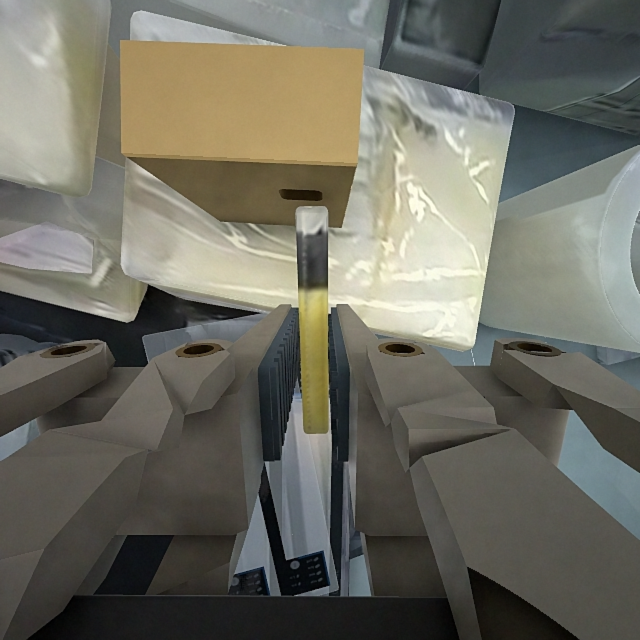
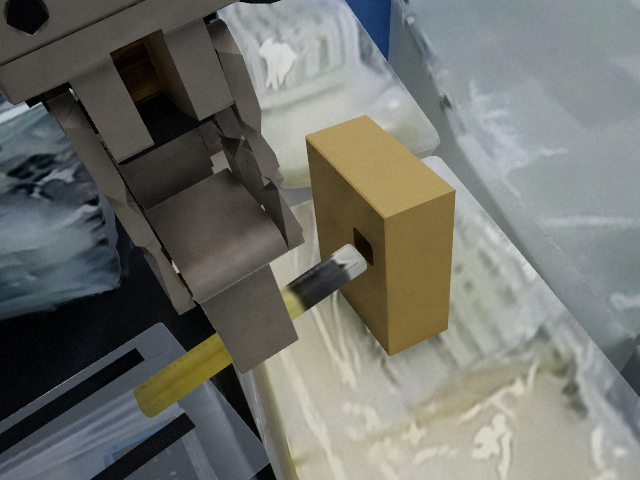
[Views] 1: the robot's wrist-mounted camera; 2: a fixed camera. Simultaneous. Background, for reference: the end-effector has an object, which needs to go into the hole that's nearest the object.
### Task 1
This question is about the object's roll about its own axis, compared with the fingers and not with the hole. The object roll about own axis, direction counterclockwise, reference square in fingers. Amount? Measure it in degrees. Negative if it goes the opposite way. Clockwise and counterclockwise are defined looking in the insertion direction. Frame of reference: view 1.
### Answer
0
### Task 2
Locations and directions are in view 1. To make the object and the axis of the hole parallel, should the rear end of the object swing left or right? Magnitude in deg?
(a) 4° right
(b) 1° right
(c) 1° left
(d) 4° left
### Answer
d
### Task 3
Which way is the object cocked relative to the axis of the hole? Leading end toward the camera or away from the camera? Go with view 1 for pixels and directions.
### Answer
toward
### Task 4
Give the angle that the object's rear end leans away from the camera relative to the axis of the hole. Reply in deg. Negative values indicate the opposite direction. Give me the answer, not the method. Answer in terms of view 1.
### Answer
13
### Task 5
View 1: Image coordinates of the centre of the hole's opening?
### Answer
(301, 195)
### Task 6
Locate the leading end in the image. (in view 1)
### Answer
(311, 206)
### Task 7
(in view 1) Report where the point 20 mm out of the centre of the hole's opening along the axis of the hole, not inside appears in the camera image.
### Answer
(298, 260)
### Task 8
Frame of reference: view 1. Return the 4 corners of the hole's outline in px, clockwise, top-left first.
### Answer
(277, 188), (322, 190), (322, 201), (282, 199)
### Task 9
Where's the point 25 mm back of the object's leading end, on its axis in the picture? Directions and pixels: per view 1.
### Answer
(313, 286)
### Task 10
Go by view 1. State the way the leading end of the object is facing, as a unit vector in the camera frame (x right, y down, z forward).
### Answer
[-0.01, -0.95, -0.32]
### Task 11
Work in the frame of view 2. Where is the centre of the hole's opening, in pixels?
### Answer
(363, 246)
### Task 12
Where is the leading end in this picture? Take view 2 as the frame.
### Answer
(359, 254)
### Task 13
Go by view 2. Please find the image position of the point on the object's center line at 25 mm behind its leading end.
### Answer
(296, 297)
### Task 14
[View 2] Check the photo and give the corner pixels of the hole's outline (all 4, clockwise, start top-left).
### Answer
(352, 224), (372, 246), (373, 268), (354, 246)
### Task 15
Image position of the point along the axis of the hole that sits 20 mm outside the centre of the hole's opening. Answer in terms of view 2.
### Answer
(309, 268)
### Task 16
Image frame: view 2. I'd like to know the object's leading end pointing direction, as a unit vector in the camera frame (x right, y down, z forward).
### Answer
[0.82, -0.55, 0.16]
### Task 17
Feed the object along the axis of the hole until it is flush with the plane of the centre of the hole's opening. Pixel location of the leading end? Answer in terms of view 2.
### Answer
(368, 251)
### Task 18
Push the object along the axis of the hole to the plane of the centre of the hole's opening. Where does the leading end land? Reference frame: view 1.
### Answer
(312, 195)
